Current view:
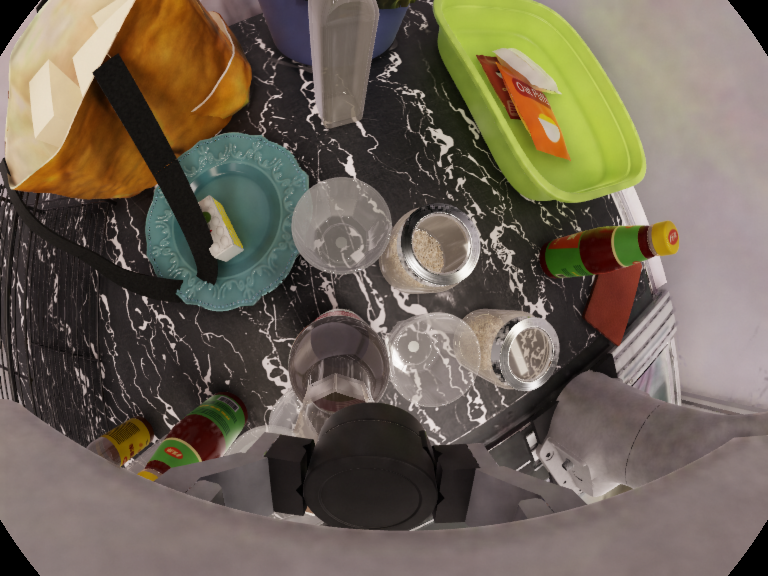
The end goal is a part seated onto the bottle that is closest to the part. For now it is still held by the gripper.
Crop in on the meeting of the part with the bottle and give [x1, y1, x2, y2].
[240, 316, 500, 576]
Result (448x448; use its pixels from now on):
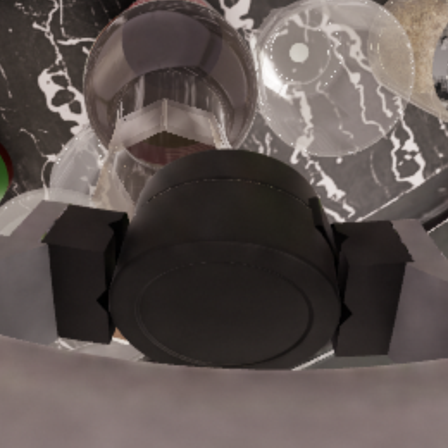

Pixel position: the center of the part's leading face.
[229, 223]

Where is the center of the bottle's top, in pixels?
[169, 196]

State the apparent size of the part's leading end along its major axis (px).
187 px

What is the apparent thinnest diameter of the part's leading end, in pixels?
138 px

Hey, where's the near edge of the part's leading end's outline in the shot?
[219, 147]

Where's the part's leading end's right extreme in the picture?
[323, 219]

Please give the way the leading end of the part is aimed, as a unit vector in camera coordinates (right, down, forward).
[0.01, -0.19, 0.98]

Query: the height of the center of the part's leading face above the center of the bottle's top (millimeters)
7.1 mm

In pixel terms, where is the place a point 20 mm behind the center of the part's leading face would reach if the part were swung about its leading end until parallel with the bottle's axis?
[244, 283]

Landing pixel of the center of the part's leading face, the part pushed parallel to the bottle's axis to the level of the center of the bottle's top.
[225, 207]

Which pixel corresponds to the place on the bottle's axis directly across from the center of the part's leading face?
[170, 212]

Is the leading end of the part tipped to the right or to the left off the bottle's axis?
Right

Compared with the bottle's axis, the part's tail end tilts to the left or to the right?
Left

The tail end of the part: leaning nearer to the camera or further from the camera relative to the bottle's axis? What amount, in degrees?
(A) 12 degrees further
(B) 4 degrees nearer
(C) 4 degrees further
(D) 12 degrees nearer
A

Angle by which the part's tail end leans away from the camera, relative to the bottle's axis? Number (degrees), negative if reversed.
12

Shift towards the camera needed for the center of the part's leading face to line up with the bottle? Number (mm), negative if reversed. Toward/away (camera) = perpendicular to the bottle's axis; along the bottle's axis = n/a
3.5

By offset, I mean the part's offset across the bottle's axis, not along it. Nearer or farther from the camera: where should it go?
nearer
